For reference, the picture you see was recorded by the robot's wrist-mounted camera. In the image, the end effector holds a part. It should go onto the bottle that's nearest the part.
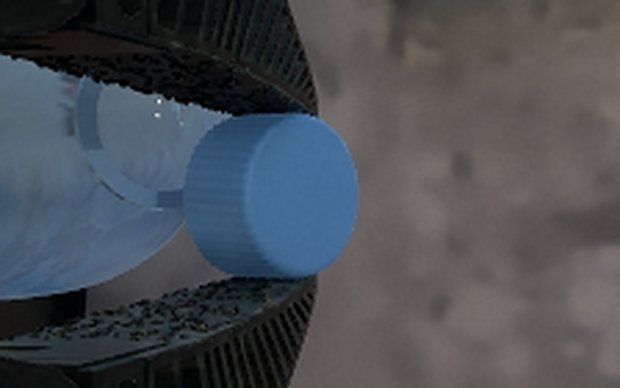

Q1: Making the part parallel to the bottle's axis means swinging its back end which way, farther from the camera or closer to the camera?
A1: Closer
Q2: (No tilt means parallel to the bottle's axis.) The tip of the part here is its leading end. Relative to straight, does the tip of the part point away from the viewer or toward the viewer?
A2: toward
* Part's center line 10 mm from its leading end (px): (290, 195)
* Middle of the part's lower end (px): (248, 196)
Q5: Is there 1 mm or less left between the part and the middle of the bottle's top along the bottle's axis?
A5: No
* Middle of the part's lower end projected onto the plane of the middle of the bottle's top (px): (227, 199)
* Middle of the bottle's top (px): (197, 117)
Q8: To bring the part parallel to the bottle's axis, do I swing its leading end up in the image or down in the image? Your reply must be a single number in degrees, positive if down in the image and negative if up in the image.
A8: 6
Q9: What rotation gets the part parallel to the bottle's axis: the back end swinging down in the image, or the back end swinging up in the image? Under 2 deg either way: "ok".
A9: Up
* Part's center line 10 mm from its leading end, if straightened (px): (287, 190)
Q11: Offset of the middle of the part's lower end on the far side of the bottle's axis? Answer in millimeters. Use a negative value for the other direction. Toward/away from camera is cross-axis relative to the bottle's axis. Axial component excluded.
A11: 3
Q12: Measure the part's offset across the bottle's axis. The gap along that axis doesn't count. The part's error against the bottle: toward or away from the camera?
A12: Away
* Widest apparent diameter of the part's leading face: 162 px
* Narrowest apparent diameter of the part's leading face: 122 px
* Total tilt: 7 deg
